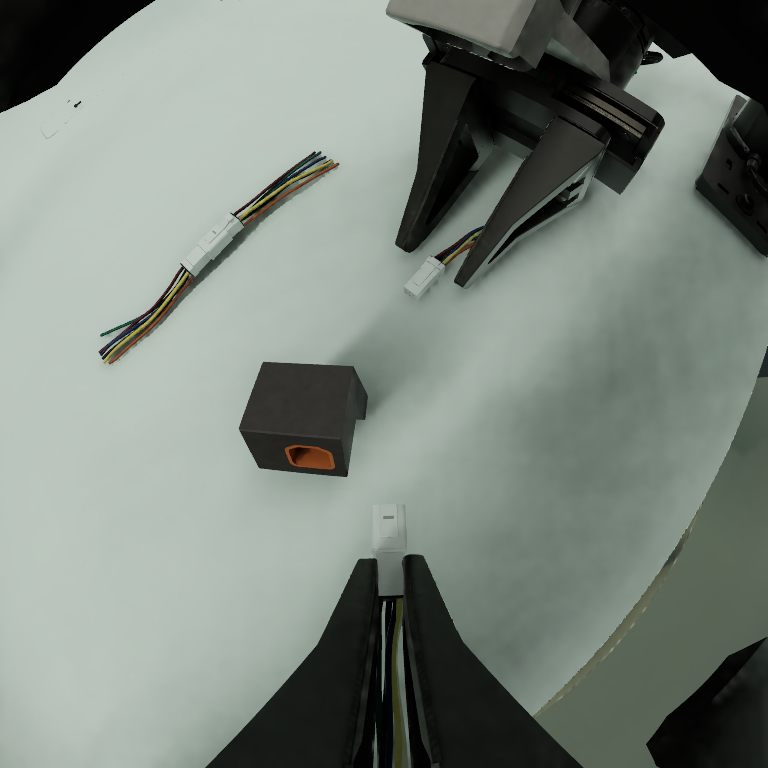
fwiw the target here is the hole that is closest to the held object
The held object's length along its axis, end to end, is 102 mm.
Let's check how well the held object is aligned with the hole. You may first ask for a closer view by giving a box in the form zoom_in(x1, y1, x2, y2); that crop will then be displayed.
zoom_in(220, 380, 510, 670)
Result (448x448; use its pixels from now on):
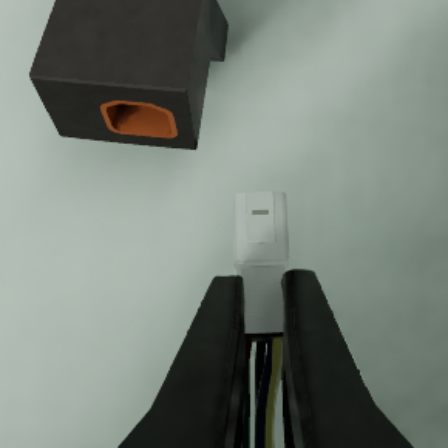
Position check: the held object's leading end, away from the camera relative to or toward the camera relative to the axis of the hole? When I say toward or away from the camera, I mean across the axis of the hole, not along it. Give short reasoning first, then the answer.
Leading end at (259, 200), hole at (139, 121)
Gap along the axis ≈ 9.5 mm
Pushed straight in, it lands at (263, 155)
Its miss has a component of 15.6 px away from the camera
Scale that way ≈ 2.43 px/mm
Offset = 15.6 / 2.43 = 6.4 mm
So: Away
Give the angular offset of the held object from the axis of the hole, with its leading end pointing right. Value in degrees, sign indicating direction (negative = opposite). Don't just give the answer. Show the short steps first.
Leading end at (259, 200)
30 mm back along its center line: (265, 357)
If it were straight, that would be at (245, 357)
The difference has a component of 19.3 px right
At about 5.89 px/mm, that's 19.3 / 5.89 = 3.3 mm
Its tail end leans asin(3.3 / 30) = 6° that way, so its leading end points left
So: -6
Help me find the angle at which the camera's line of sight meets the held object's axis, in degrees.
68 degrees
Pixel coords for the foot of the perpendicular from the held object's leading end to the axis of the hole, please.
(129, 166)
